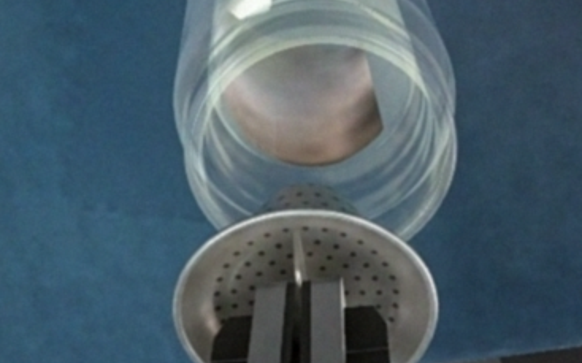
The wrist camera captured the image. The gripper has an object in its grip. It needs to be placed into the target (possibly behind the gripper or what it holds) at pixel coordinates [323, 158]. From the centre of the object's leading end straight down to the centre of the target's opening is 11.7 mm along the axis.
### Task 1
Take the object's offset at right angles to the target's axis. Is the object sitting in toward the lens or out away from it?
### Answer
out

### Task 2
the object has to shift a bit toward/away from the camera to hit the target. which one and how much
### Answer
toward, 8 mm

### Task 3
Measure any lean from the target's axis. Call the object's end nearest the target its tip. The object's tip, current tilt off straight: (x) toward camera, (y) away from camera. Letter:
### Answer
x

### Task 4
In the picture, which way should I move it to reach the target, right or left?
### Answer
right
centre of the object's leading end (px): (308, 224)
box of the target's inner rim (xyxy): [200, 44, 442, 258]
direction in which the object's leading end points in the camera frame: [-0.06, -0.59, 0.81]
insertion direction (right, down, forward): [-0.12, -0.50, 0.86]
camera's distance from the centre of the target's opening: 21.2 cm
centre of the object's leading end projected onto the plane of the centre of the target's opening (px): (306, 195)
